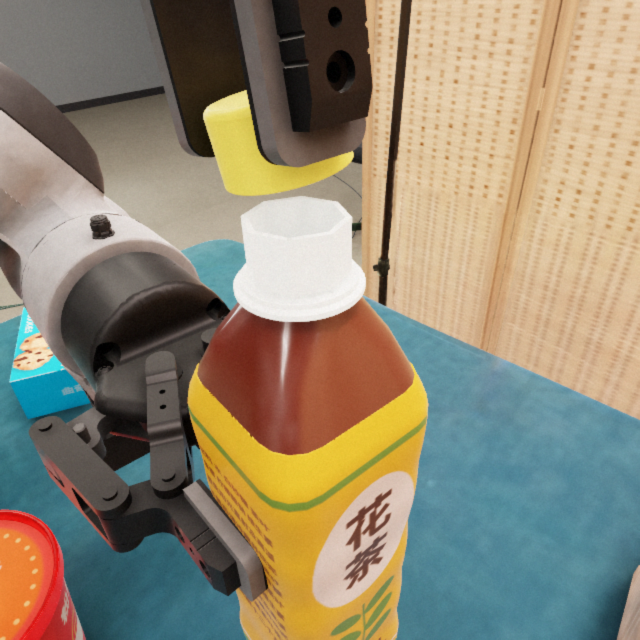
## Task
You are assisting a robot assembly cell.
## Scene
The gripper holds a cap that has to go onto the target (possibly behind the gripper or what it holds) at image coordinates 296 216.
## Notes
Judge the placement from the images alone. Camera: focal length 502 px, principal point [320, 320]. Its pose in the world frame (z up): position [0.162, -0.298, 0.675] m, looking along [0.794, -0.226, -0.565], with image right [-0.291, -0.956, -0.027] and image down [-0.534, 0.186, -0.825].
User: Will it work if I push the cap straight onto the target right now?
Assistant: Not yet. Swing the cap's top 11° right and 2° closer to the camera, pivoting on its bottom. Move the cap 1.0 mm right and 8.8 mm closer to the camera. Then slide it straight on.
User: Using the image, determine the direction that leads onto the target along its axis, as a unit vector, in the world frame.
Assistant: [0.00, 0.00, -1.00]
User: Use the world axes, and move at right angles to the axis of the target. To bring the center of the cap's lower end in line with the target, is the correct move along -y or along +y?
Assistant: +y
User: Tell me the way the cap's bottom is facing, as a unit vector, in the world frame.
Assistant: [-0.08, -0.18, -0.98]
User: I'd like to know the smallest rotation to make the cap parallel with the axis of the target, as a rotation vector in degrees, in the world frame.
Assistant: [10, -5, 0]
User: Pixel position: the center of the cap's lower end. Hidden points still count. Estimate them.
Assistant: [289, 170]
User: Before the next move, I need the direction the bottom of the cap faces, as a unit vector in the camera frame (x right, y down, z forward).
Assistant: [0.22, 0.82, 0.53]
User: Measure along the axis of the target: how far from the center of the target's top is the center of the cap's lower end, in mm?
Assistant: 7.9 mm
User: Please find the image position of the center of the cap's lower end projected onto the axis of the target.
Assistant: [294, 182]
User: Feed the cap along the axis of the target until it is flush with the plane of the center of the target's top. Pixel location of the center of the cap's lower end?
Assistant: [290, 202]
